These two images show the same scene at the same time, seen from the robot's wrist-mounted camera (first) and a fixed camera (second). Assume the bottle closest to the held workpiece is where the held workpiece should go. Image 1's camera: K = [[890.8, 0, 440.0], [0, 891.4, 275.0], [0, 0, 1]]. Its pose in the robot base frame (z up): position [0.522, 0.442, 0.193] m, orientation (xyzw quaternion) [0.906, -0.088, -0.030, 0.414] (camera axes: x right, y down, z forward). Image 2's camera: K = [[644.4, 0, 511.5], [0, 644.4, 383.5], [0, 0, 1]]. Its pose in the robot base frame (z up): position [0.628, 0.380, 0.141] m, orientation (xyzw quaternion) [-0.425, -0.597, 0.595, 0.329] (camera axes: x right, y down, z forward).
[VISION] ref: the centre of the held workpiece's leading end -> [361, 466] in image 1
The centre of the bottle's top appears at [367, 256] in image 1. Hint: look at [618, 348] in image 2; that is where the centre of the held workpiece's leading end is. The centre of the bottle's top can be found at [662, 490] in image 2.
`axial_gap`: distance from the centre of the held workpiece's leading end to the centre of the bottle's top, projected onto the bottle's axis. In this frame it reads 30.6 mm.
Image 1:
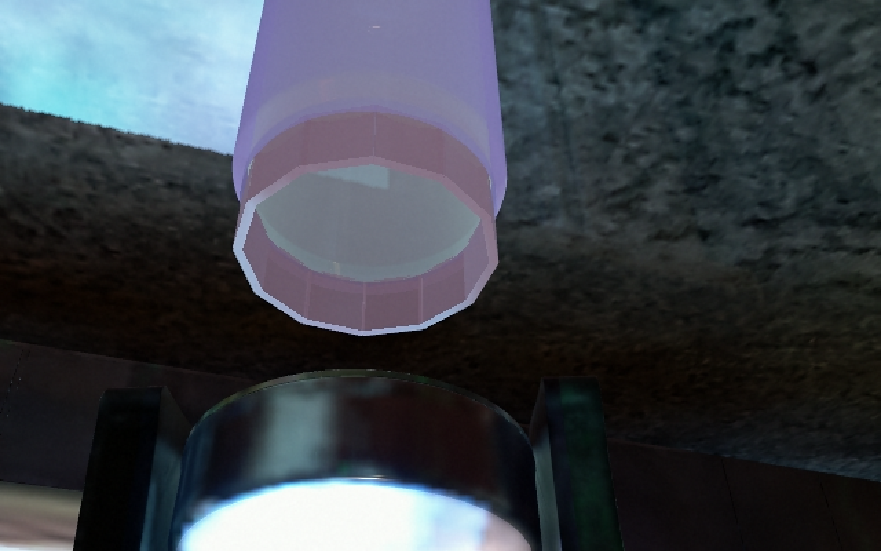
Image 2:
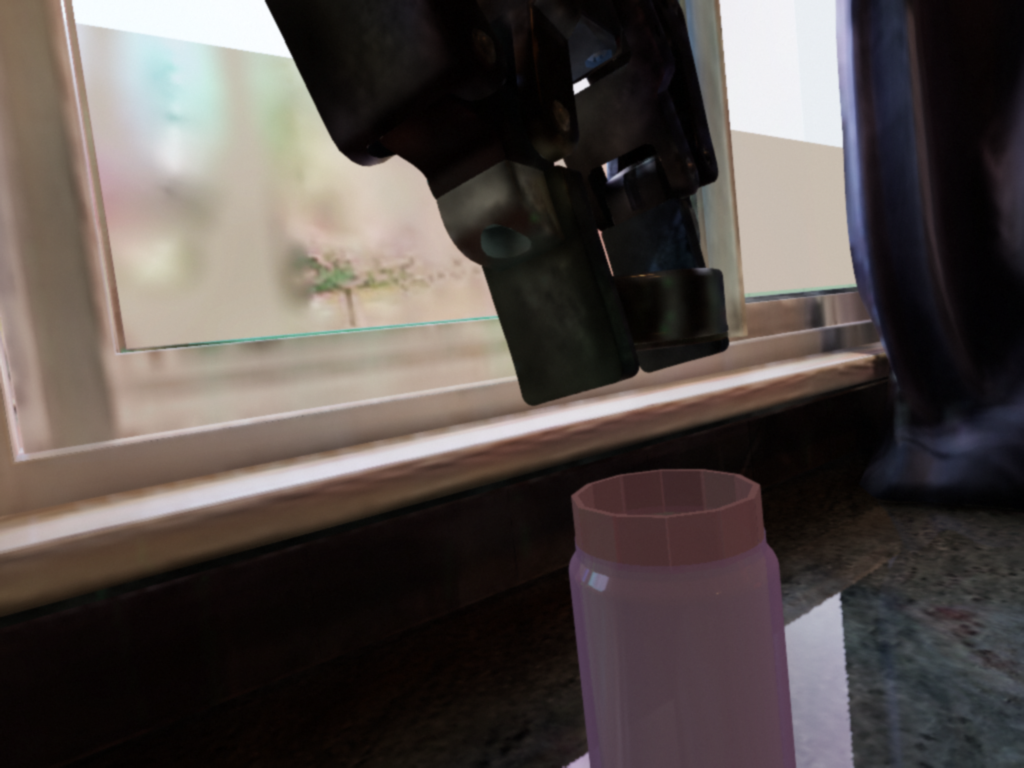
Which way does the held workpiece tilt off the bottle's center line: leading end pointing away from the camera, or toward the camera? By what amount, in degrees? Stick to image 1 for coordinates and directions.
0°
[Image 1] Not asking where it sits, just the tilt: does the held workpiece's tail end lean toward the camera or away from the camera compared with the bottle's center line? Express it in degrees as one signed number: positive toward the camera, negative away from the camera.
0
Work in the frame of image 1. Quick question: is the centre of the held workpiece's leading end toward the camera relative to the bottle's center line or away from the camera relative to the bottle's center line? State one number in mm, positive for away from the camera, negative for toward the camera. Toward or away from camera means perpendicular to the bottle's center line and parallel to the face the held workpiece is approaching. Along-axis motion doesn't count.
+6.8
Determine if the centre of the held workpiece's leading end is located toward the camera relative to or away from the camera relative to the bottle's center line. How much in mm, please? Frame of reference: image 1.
Away, 6.8 mm
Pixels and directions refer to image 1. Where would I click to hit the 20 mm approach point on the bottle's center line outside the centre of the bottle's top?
[362, 369]
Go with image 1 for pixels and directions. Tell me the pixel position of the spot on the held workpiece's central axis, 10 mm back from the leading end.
[358, 539]
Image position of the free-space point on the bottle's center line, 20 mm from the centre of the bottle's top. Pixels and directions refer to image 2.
[653, 396]
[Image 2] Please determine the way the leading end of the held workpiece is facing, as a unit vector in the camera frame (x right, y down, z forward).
[0.11, 0.99, 0.08]
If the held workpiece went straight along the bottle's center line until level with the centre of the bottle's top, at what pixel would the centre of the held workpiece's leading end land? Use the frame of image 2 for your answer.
[632, 488]
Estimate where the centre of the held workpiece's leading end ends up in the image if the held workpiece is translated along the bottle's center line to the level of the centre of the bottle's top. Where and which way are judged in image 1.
[369, 286]
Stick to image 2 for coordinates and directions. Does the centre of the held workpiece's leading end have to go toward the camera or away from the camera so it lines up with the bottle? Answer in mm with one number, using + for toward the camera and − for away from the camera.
+3.0
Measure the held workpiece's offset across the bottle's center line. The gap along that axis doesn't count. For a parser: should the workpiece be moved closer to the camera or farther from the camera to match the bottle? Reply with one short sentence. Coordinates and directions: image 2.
It should be moved closer to the camera.
